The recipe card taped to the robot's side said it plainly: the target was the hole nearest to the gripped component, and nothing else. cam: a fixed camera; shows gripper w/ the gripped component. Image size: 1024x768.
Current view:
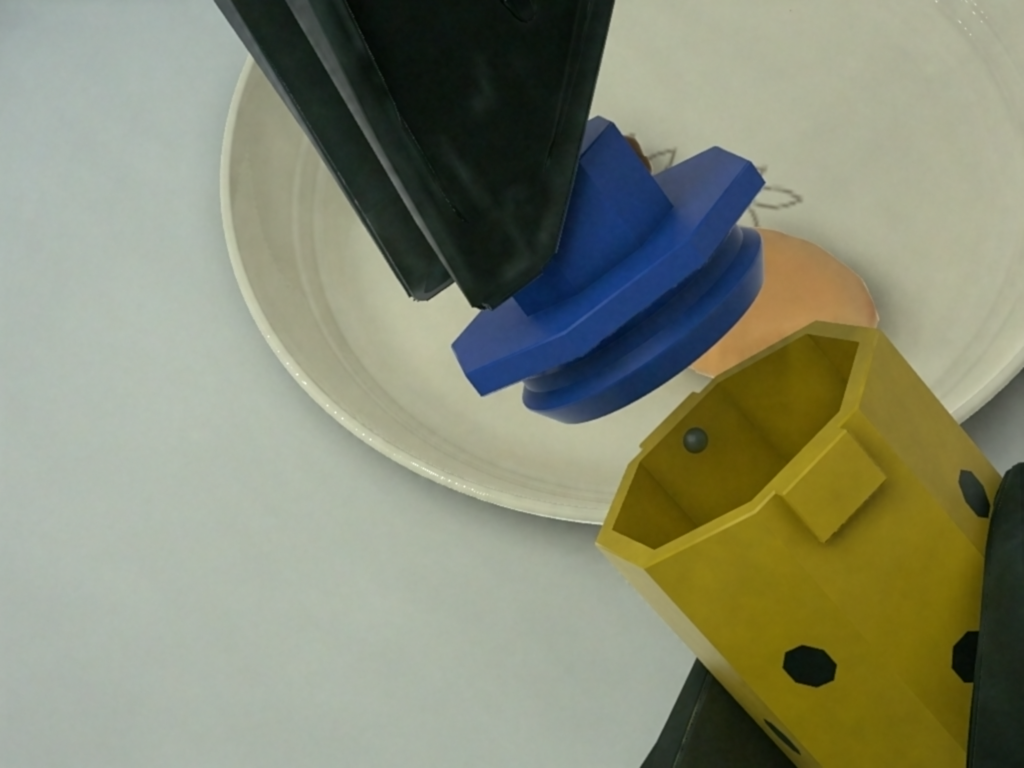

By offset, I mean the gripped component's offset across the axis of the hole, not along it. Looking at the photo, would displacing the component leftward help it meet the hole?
Yes
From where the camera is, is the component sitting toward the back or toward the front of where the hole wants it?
front
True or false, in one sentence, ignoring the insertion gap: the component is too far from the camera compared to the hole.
False, it is not too far from the camera.
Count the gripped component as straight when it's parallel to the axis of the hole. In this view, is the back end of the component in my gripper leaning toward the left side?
No
